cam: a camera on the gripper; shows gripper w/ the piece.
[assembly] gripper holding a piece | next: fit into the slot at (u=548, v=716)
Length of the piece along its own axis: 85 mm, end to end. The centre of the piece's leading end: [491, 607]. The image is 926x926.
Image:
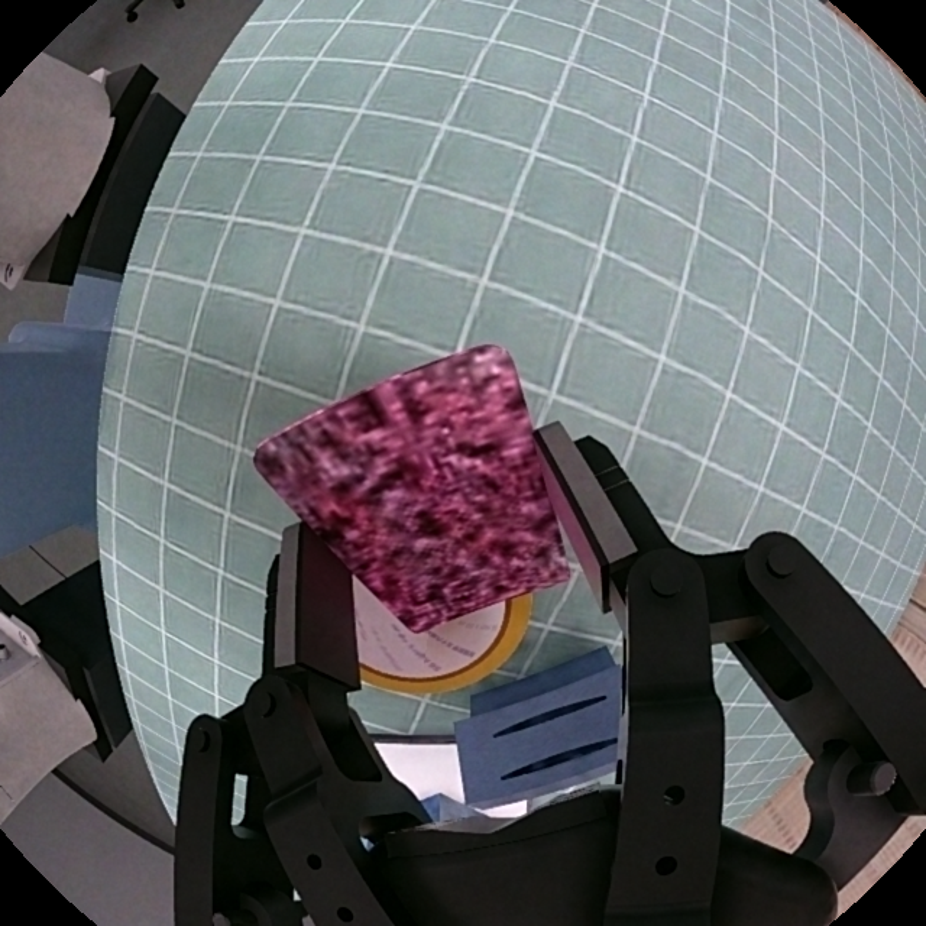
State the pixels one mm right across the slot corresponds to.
2.1
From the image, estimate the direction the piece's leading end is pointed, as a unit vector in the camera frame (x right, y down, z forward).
[0.32, 0.70, 0.64]
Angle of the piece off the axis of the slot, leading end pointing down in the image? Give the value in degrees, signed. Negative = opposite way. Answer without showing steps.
-9
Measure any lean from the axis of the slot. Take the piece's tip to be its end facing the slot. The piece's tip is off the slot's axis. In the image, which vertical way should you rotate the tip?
Down
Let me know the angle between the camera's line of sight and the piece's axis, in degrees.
30°
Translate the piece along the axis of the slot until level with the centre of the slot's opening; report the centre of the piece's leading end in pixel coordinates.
[549, 695]
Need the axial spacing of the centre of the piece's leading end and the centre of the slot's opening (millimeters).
82 mm
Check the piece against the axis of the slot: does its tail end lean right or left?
right
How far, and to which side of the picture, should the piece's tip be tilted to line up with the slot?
4° to the right
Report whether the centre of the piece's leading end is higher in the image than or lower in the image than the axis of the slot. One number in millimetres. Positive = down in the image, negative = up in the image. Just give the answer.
-11
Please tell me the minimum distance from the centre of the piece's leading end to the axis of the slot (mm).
11 mm
